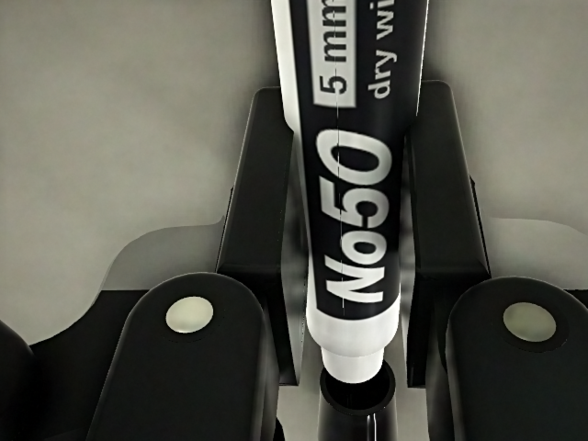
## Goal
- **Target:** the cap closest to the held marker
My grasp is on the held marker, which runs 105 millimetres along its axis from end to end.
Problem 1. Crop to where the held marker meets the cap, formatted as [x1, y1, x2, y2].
[250, 180, 500, 430]
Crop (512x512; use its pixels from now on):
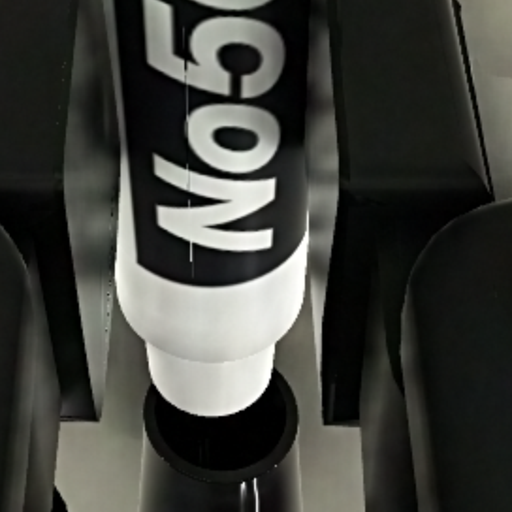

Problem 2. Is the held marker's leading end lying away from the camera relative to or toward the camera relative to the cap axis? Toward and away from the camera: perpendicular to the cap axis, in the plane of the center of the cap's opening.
away

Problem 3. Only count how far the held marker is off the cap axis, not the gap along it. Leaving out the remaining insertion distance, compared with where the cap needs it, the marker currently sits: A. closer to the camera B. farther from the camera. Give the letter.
B
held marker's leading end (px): [210, 362]
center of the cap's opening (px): [220, 410]
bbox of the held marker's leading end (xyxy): [148, 311, 272, 417]
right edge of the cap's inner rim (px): [287, 412]
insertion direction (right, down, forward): [0.08, 0.73, 0.68]
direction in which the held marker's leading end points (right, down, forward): [0.08, 0.73, 0.68]

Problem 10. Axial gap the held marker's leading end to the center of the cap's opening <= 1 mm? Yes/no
no
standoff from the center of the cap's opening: 0.0063 m
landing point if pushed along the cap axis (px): [210, 396]
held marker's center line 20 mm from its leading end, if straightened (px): [209, 231]
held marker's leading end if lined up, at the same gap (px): [220, 375]
